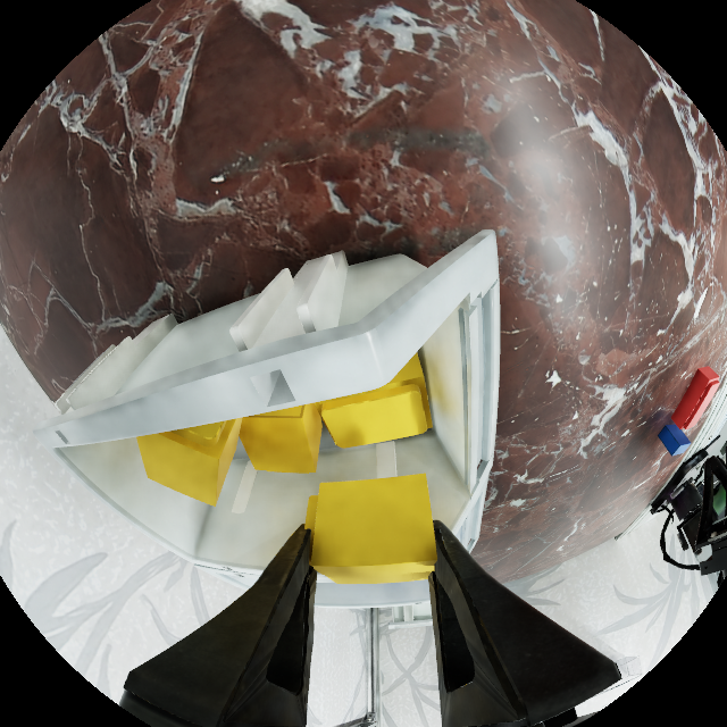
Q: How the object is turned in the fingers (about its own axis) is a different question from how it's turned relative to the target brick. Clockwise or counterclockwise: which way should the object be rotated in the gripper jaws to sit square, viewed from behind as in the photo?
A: Clockwise
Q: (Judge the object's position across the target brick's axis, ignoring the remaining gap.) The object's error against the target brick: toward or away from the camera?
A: Away
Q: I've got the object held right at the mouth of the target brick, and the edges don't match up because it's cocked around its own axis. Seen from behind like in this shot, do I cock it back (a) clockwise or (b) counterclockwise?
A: b
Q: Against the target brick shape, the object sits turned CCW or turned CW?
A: CW
